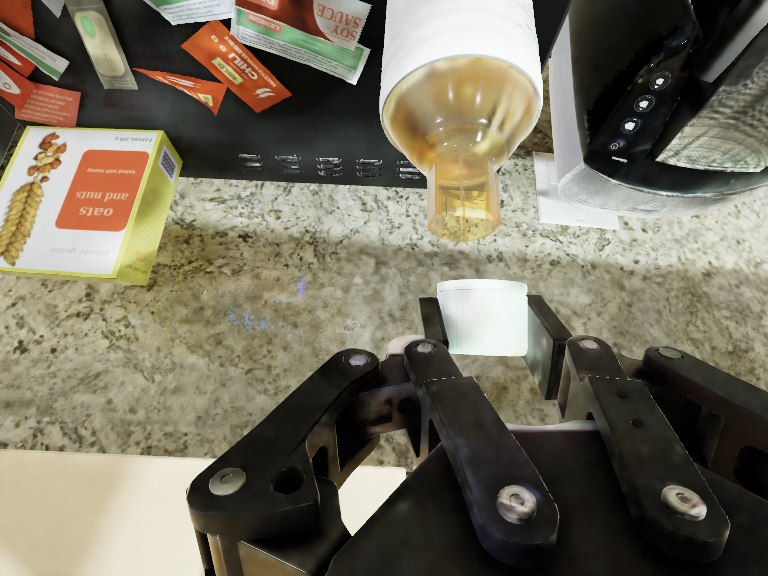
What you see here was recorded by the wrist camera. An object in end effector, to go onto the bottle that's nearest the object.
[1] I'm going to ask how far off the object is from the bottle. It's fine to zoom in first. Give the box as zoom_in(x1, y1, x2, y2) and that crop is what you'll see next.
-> zoom_in(380, 150, 630, 400)
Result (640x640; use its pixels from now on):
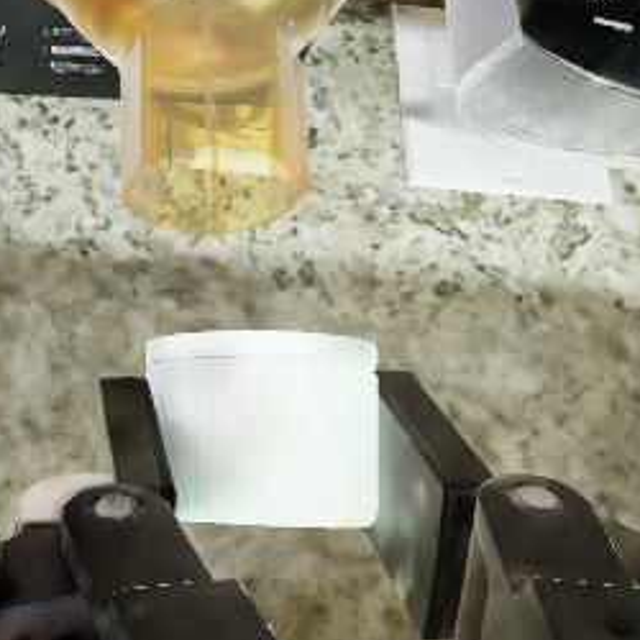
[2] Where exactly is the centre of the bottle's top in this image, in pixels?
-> (213, 192)
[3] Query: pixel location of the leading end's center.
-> (258, 345)
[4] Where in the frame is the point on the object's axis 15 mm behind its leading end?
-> (256, 451)
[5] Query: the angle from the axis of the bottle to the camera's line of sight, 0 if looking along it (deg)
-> 59
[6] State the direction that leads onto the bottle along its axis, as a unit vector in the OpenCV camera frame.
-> [0.04, -0.92, 0.39]
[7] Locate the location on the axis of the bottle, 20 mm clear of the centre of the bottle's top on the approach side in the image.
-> (217, 319)
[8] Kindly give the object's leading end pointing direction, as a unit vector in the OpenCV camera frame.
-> [0.04, -0.99, 0.12]
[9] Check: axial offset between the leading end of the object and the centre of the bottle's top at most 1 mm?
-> No
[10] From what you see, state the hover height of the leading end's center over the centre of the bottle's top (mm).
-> 20.8
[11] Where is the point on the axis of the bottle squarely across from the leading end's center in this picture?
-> (217, 324)
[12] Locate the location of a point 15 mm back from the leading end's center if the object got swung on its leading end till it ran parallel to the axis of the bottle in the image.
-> (263, 446)
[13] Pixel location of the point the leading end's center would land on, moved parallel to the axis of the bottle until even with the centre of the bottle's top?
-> (252, 216)
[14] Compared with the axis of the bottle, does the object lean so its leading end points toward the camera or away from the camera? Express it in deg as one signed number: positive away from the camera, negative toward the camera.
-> -16
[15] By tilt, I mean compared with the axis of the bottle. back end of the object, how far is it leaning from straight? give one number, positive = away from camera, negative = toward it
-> +16°
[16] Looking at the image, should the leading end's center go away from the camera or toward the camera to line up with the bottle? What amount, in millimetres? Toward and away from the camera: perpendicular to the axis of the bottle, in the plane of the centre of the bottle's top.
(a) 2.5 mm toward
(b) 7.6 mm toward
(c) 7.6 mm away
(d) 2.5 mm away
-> b
